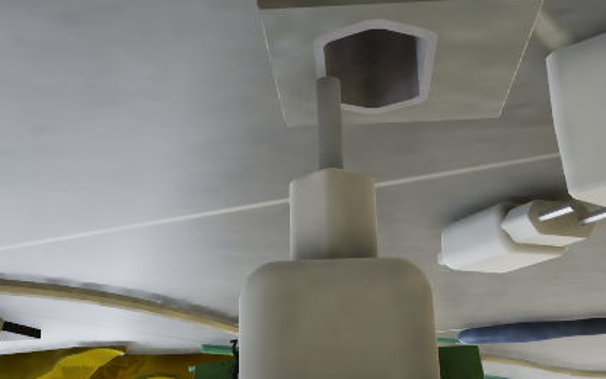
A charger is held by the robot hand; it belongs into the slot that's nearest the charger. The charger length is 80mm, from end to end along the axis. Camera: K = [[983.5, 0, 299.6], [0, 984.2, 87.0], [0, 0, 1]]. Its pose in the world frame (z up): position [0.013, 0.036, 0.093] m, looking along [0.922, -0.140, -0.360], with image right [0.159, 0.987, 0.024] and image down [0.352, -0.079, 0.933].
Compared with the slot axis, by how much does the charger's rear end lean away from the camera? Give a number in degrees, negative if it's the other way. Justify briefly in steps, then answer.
Leading end at (329, 105)
30 mm back along its center line: (335, 278)
If it were straight, that would be at (335, 283)
The difference has a component of 3.2 px closer to the camera
At about 1.13 px/mm, that's 3.2 / 1.13 = 2.8 mm
Its rear end leans asin(2.8 / 30) = 5° that way, so its leading end points farther from the camera
=> -5

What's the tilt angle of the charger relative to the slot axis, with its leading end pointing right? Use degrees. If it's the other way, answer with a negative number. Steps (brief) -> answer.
Leading end at (329, 105)
30 mm back along its center line: (335, 278)
If it were straight, that would be at (335, 283)
The difference has a component of 0.7 px right
At about 6.34 px/mm, that's 0.7 / 6.34 = 0.1 mm
Its rear end leans asin(0.1 / 30) = 0° that way
=> 0

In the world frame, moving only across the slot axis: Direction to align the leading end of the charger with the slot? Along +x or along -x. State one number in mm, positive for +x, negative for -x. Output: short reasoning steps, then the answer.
Move right ≈ 7.7 mm, along [0.09, 1.00, 0.00]
Move farther from the camera ≈ -10.0 mm, along [1.00, -0.09, 0.00]
x: 7.7 × 0.09 + -10.0 × 1.0 = -9.3 mm
=> -9.3

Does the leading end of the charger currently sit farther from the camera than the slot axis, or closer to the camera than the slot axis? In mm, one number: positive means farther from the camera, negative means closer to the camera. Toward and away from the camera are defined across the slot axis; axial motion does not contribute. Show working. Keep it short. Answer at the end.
Leading end at (329, 105), slot at (374, 72)
Gap along the axis ≈ 1.8 mm
Pushed straight in, it lands at (328, 96)
Its miss has a component of 21.7 px farther from the camera
Scale that way ≈ 2.18 px/mm
Offset = 21.7 / 2.18 = 10.0 mm
=> 10.0

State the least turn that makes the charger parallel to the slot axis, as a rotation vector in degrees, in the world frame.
[1, 5, 0]

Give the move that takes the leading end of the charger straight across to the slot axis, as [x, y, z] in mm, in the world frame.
[-9.2, 8.6, 0.0]
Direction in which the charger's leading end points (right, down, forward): [-0.02, -0.89, 0.45]
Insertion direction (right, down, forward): [-0.02, -0.93, 0.36]
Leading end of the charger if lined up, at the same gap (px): (375, 82)
